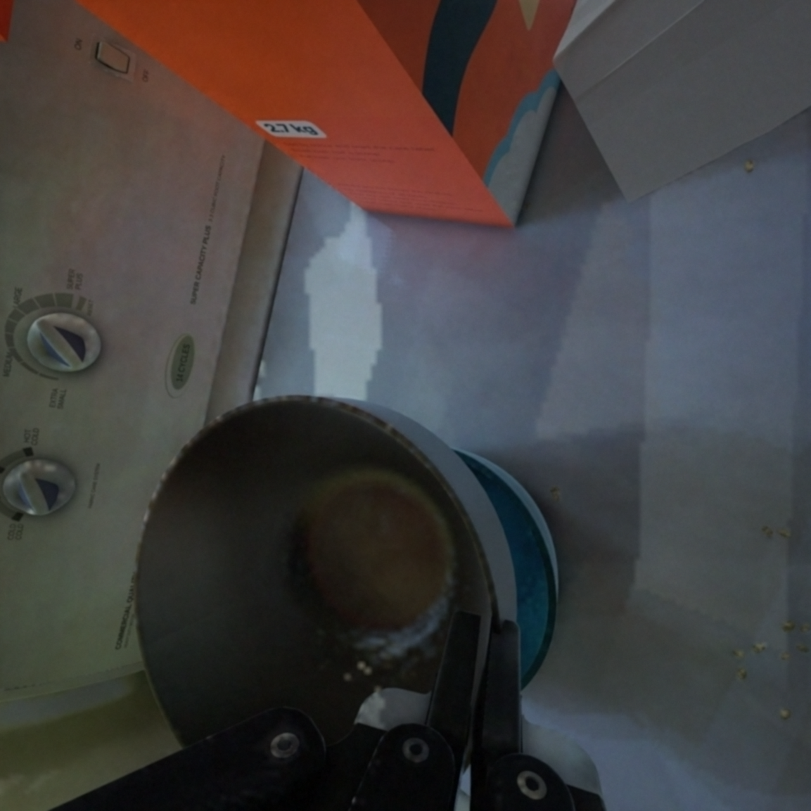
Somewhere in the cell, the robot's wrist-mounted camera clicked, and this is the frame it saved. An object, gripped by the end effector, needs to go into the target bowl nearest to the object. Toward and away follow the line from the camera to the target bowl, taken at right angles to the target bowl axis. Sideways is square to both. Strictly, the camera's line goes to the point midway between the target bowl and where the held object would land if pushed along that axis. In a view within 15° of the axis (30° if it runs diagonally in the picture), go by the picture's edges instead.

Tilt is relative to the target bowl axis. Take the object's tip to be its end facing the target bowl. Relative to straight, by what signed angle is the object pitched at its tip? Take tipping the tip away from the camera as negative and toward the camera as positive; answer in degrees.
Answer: -8.1°

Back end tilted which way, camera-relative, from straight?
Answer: Toward the camera.
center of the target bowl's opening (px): [418, 574]
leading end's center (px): [377, 550]
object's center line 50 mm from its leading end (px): [307, 593]
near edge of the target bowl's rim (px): [523, 515]
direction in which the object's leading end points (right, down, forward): [0.35, 0.06, 0.93]
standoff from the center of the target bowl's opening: 25.1 mm
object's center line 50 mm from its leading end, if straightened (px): [287, 595]
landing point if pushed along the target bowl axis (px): [406, 535]
